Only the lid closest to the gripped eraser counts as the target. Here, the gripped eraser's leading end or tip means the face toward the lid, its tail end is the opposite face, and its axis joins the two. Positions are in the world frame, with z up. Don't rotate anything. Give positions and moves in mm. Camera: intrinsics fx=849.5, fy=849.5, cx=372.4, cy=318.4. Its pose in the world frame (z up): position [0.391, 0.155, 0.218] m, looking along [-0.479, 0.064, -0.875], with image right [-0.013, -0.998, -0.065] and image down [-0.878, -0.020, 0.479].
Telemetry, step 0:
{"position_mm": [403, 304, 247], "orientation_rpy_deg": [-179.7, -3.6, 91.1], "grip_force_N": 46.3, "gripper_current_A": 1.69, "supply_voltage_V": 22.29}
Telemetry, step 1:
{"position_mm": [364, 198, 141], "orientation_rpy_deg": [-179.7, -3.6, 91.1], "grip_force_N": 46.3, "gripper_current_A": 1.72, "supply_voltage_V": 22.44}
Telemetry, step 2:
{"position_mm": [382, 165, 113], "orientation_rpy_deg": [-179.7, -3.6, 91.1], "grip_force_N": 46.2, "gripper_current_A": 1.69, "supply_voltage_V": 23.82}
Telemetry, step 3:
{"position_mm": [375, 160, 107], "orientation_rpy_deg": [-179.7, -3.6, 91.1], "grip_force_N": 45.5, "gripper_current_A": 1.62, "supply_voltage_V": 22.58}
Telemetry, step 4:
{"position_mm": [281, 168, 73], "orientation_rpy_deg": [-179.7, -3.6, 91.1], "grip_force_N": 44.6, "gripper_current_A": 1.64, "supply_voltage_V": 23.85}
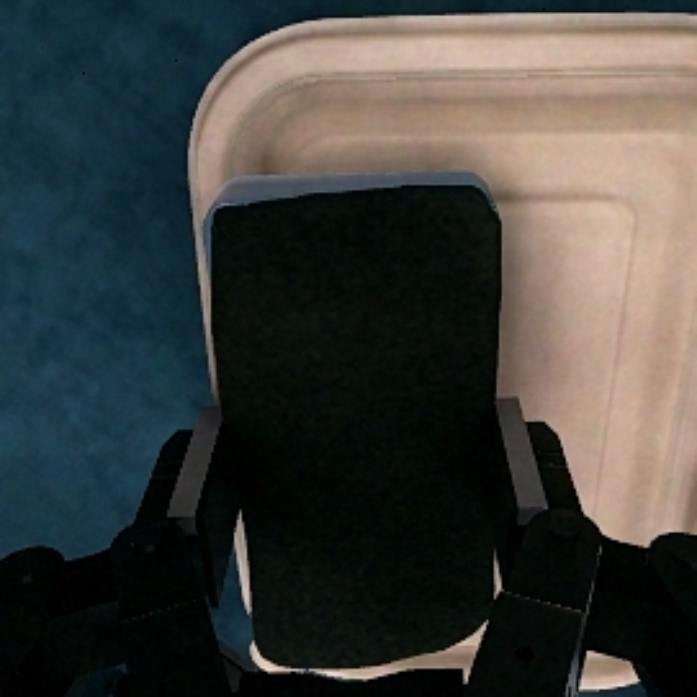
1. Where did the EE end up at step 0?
[403, 304, 247]

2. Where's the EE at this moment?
[281, 168, 73]

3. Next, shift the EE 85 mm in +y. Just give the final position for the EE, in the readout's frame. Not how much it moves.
[281, 253, 73]

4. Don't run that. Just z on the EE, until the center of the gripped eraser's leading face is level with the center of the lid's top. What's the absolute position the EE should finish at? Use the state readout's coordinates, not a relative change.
[281, 168, 71]
